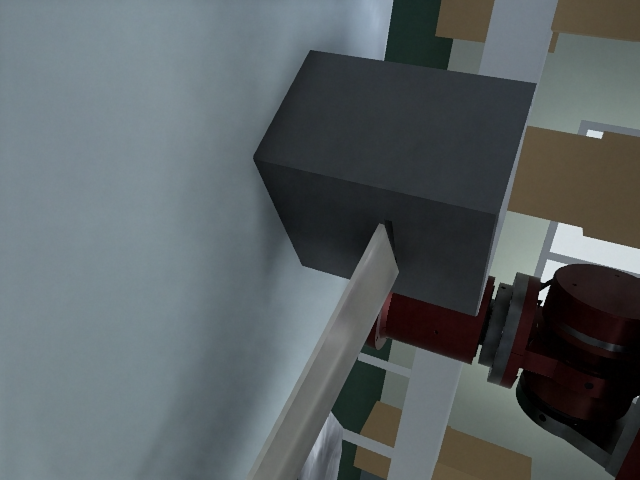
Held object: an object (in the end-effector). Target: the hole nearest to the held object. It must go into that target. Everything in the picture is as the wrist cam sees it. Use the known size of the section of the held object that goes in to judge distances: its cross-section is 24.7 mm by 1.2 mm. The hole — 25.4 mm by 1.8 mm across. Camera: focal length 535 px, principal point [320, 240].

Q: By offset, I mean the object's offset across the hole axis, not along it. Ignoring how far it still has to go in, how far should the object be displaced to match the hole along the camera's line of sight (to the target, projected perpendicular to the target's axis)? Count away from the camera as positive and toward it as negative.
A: +2 mm
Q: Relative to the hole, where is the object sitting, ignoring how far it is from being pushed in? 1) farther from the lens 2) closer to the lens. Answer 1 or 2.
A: 2
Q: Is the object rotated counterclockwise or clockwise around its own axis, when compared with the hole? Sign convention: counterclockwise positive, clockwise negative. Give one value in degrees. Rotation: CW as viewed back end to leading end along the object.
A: 4.1
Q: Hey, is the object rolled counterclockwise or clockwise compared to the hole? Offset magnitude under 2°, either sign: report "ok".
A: Counterclockwise
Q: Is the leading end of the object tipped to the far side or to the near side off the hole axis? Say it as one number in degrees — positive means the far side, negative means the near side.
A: -0.8
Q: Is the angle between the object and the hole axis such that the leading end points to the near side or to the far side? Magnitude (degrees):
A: 0.8° to the near side
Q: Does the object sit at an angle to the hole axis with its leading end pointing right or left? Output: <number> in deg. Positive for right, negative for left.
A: 5.5
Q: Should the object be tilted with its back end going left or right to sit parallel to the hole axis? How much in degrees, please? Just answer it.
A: 5.5° right
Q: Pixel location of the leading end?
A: [390, 247]
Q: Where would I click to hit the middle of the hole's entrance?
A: [391, 246]
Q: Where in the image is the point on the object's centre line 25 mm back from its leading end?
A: [344, 339]
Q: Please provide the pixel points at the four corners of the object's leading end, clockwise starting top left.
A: [381, 219], [386, 220], [399, 272], [394, 270]
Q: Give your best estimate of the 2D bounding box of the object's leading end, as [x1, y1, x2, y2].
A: [381, 219, 399, 272]
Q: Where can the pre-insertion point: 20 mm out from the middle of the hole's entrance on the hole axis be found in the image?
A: [363, 321]
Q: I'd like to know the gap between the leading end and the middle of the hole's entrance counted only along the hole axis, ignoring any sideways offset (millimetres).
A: 1
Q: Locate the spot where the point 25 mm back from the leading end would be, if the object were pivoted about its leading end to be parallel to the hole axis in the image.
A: [354, 344]
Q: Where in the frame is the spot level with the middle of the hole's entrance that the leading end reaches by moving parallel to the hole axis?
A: [392, 243]
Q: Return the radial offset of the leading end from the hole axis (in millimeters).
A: 2
